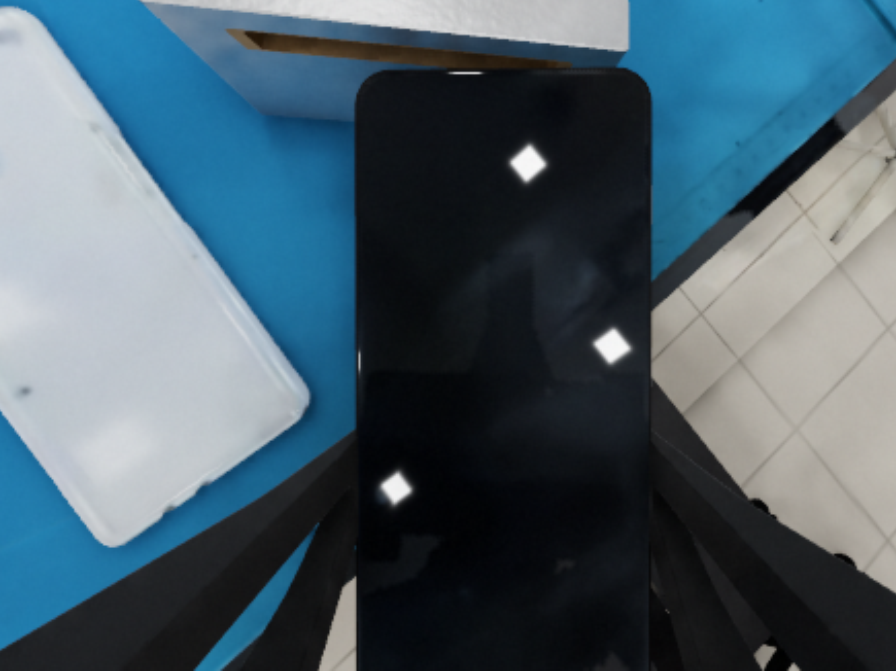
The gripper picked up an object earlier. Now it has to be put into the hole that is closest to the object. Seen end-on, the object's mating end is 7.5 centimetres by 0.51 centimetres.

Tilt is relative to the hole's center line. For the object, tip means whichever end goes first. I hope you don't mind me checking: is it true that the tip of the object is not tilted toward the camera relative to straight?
No

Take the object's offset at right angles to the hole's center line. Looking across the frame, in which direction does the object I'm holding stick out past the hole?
To the right.

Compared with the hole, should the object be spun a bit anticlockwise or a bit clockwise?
clockwise

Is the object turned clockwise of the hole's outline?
No.
